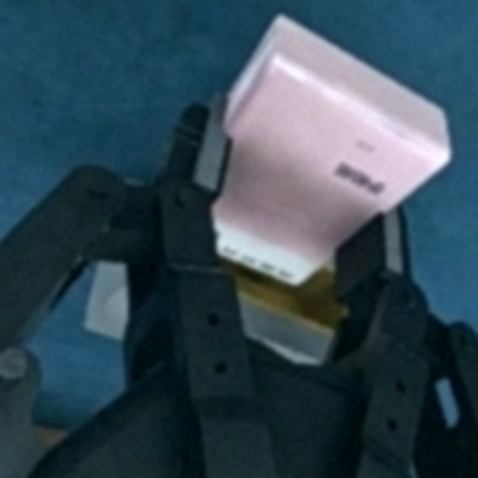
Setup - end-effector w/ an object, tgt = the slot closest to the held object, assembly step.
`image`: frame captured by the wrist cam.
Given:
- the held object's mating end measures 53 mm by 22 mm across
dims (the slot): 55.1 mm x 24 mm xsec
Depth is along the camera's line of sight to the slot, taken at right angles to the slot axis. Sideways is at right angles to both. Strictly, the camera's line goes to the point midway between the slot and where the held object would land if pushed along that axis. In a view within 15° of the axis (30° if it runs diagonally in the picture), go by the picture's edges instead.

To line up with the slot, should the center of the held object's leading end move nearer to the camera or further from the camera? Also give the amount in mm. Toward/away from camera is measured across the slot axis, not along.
Further, 11 mm
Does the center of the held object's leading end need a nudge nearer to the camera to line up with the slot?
No
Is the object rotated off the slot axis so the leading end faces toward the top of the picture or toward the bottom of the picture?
Down
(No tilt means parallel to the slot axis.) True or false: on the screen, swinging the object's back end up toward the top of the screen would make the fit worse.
True
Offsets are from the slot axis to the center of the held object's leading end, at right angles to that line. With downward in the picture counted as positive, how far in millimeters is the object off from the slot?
-22 mm
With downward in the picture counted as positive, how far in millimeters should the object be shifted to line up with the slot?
+22 mm
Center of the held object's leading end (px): (235, 238)
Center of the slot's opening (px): (286, 279)
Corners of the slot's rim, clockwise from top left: (225, 221), (346, 278), (344, 334), (214, 279)
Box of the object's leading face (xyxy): [159, 186, 300, 288]
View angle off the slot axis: 43°
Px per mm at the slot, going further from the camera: 2.0
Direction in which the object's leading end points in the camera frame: [-0.49, 0.52, 0.70]
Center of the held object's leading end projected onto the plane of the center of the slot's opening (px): (230, 242)
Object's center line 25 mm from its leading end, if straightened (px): (275, 203)
